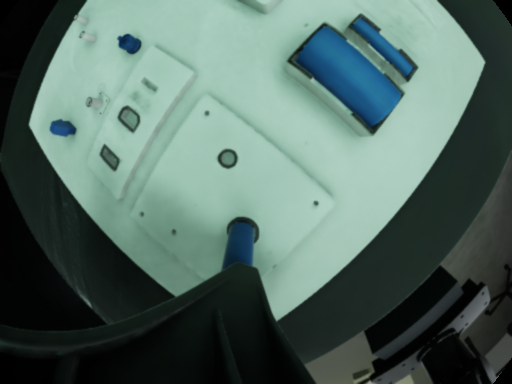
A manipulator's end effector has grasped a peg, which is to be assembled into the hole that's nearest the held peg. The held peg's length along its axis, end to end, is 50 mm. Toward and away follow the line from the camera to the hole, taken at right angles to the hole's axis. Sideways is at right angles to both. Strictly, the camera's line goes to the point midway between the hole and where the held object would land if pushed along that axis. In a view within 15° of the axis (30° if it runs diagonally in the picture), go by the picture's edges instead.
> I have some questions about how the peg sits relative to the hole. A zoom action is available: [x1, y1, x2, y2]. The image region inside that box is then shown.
[210, 180, 310, 280]
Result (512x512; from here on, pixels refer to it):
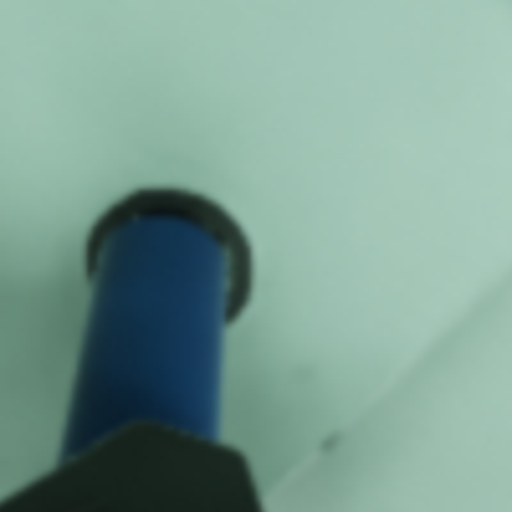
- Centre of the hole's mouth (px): (170, 267)
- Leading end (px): (162, 263)
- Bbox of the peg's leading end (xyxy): [98, 210, 227, 312]
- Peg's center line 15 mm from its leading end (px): (152, 344)
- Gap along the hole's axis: 8.0 mm
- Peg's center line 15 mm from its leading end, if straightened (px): (140, 317)
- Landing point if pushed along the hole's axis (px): (172, 239)
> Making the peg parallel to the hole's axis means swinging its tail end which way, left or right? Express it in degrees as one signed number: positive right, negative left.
-9
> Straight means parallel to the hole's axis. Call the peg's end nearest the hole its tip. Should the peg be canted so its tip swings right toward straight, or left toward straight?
Right
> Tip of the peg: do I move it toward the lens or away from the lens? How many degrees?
Away from the lens, 12°
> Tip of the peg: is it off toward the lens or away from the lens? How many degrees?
Toward the lens, 12°
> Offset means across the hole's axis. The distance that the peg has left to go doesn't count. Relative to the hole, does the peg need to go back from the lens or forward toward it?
Back from the lens, 3.9 mm.
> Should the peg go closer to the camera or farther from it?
Farther
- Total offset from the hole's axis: 4.1 mm
